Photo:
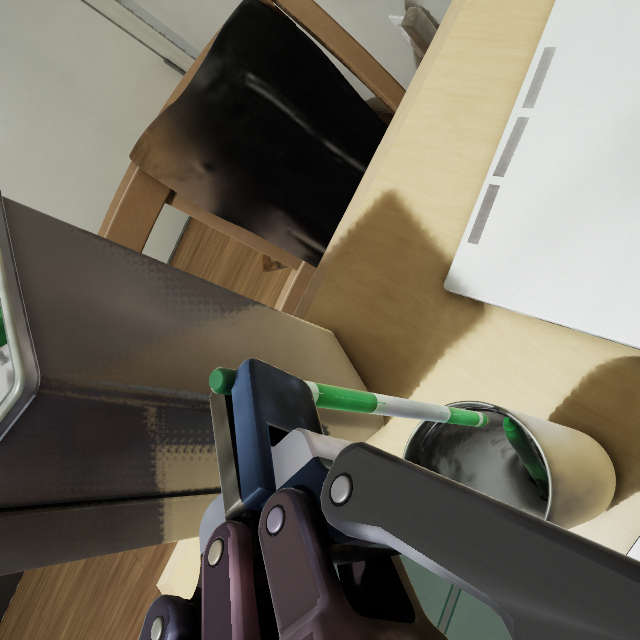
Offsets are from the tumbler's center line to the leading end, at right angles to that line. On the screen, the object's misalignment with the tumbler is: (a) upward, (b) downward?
(a) upward
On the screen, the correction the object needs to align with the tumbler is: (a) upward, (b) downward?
(b) downward
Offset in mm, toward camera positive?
10 mm
